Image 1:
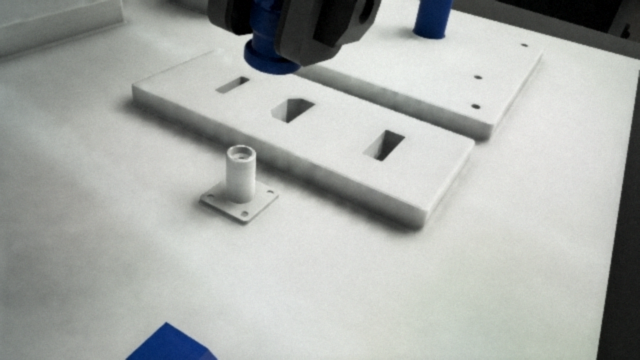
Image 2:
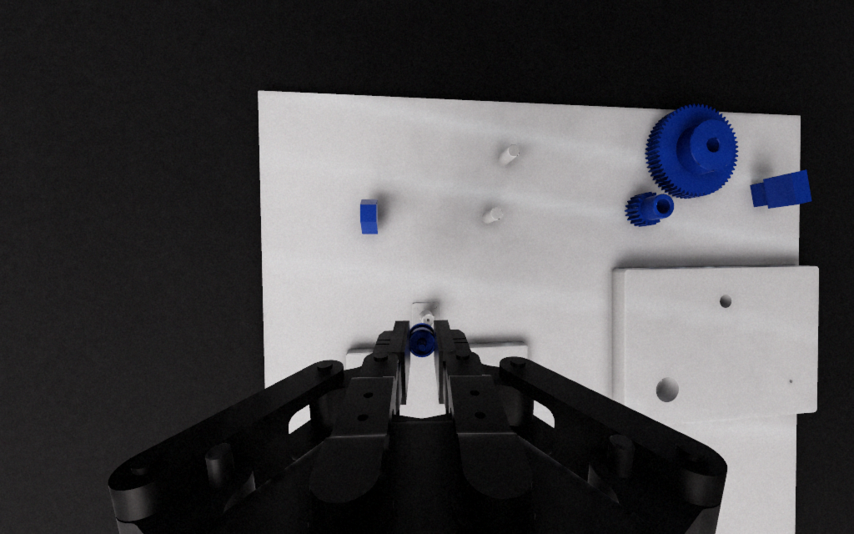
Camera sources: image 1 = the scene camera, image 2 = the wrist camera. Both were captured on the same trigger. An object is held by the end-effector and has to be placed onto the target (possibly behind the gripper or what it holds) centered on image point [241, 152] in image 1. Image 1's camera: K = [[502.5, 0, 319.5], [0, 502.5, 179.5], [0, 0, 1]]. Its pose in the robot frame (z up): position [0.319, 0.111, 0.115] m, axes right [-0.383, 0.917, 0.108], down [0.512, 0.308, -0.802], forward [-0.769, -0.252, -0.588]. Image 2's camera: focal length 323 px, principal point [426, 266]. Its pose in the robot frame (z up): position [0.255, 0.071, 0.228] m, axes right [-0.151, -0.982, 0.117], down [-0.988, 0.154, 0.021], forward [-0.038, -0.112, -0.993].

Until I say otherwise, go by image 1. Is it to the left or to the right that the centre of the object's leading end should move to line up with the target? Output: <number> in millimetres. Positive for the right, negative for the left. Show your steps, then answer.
Leading end at [272, 61], target at [241, 152]
Gap along the axis ≈ 28.5 mm
Pushed straight on, it lands at [267, 157]
Its miss has a component of 26.4 px to the right
Scale that way ≈ 3.63 px/mm
Offset = 26.4 / 3.63 = 7.3 mm
Answer: -7.3

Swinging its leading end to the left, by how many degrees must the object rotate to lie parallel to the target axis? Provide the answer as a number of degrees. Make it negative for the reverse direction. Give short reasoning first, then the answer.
Leading end at [272, 61]
10 mm back along its center line: [278, 22]
If it were straight, that would be at [274, 20]
The difference has a component of 3.2 px to the right
At about 4.33 px/mm, that's 3.2 / 4.33 = 0.7 mm
Its back end leans asin(0.7 / 10) = 4° that way, so its leading end points to the left
Answer: -4

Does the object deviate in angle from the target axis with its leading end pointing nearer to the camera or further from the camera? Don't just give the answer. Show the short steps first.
If it were straight, the object would be seen about 67° from end-on
It's seen about 63° from end-on
Its back end leans 67 - 63 = 4° nearer to the camera, so its leading end points further from the camera
Answer: Further

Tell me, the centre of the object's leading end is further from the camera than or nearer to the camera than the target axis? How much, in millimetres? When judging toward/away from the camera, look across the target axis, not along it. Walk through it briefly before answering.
Image 1: leading end at [272, 61], target at [241, 152]
Image 2: leading end at [421, 336], target at [428, 320]
Let g be the gap along the axis, d the offset away from image 1's camera, and s the offset to the right in image 1
s ≈ 7.3 mm
In image 1 it looks 22.5 mm out along the axis: 0.83 g + 0.55 d - 0.02 s = 22.5
In image 2 it looks 4.7 mm out along the axis: 0.22 g + 0.97 d + 0.05 s = 4.7
Solving: g = 28.6 mm, d = -2.0 mm
Answer: 2.0 mm nearer
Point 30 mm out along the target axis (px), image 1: [243, 49]
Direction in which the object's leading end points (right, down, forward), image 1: [-0.19, 0.76, 0.63]
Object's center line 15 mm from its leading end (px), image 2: [422, 343]
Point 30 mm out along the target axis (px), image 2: [435, 331]
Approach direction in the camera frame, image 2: [-0.12, -0.02, 0.99]
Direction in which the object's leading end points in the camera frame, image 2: [-0.02, -0.01, 1.00]
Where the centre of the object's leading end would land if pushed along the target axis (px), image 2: [417, 325]

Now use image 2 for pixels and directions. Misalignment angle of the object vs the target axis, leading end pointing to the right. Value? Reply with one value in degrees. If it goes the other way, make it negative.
6
